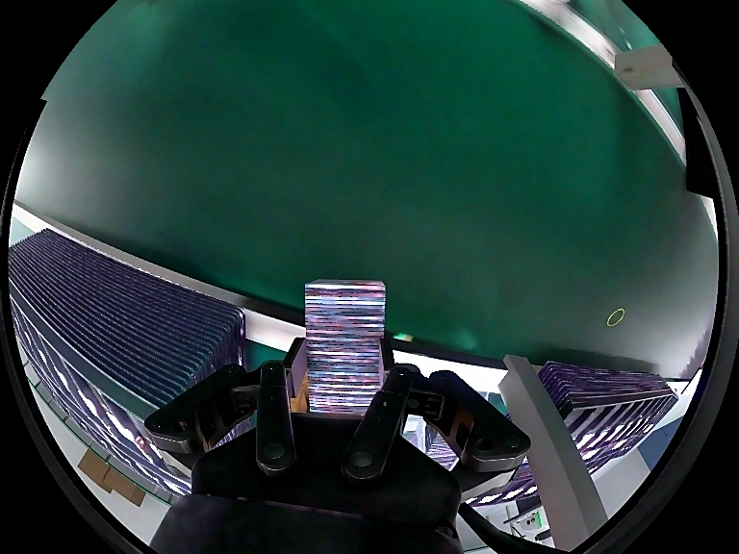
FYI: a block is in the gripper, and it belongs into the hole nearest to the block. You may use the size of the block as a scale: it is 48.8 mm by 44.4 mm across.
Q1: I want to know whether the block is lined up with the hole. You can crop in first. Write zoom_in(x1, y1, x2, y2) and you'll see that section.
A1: zoom_in(190, 230, 450, 490)
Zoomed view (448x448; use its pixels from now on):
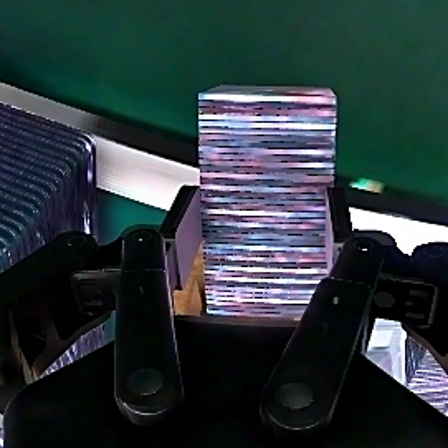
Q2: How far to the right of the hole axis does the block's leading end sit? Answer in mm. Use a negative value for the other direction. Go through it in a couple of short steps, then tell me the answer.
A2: Leading end at (270, 290), hole at (240, 318)
Gap along the axis ≈ 17.2 mm
Pushed straight in, it lands at (271, 312)
Its miss has a component of 31.6 px to the right
Scale that way ≈ 2.15 px/mm
Offset = 31.6 / 2.15 = 14.7 mm
Answer: +14.7
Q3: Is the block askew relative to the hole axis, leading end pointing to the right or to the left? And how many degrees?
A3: left, 3°
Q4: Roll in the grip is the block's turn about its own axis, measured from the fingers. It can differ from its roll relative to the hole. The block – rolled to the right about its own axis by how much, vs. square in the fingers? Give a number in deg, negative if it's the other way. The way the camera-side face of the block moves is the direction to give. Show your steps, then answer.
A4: Across its leading end, its midline runs from (215, 287) to (325, 291)
Square in the fingers, that would run from (215, 287) to (325, 290)
So it's rolled about 0°
Answer: 0
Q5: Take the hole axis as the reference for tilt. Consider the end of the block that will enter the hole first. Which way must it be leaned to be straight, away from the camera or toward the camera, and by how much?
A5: Away from the camera, 21°
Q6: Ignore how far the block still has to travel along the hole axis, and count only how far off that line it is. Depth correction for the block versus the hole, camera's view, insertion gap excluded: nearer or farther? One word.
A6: nearer
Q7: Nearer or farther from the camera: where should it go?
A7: nearer
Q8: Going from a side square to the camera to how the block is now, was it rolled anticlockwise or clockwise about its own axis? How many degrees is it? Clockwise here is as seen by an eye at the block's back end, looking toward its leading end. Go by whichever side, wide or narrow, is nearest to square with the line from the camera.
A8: clockwise, 4°
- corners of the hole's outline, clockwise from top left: (196, 277), (295, 284), (292, 362), (178, 352)
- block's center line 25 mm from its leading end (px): (270, 239)
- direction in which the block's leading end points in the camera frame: [-0.02, 1.00, 0.06]
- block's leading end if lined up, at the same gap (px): (237, 296)
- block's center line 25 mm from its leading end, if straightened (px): (268, 252)
